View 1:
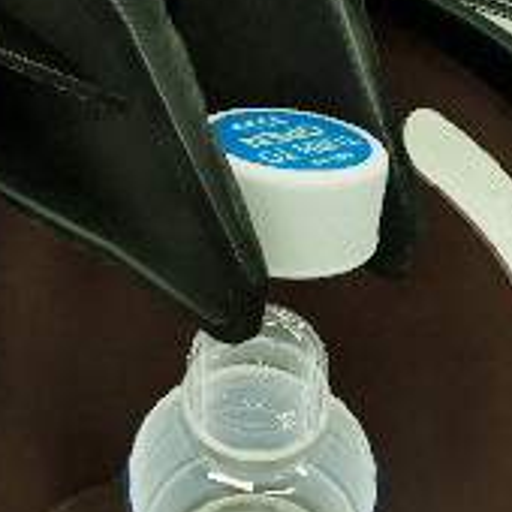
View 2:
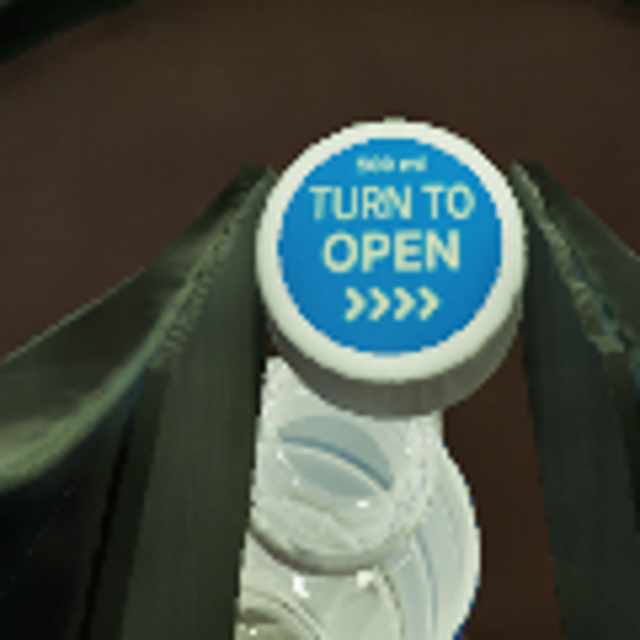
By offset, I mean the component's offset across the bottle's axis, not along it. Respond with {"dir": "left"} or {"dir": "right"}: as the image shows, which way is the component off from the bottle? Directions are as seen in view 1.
{"dir": "right"}
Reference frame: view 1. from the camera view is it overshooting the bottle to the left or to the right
to the right
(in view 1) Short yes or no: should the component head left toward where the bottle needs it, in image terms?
Yes
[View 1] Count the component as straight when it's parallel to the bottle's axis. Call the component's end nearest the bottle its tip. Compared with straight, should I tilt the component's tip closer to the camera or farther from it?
Farther from the camera.
